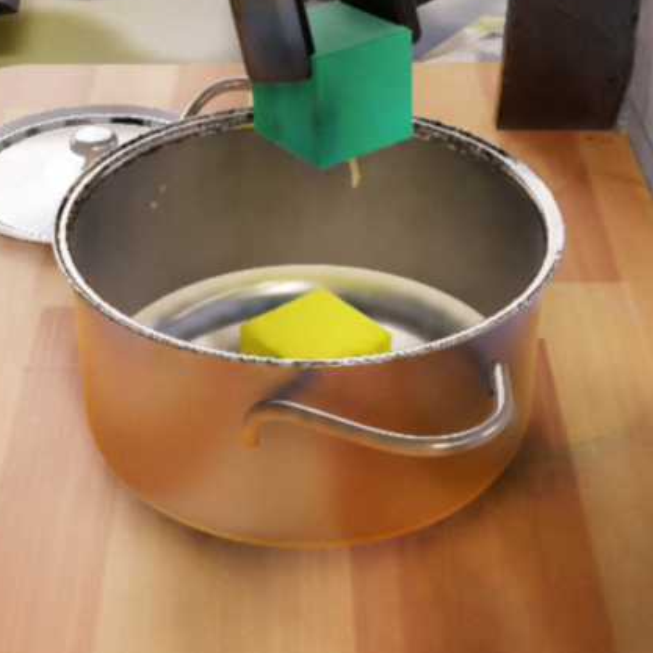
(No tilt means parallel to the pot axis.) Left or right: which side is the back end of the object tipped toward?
Left
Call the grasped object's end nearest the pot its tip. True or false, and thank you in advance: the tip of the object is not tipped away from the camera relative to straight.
True
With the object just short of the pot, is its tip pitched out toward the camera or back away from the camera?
Out toward the camera
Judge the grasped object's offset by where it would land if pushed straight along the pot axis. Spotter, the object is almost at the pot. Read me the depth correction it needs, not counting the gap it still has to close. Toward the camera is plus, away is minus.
+5.1 mm
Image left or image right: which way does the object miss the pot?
Image right
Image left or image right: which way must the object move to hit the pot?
Image left
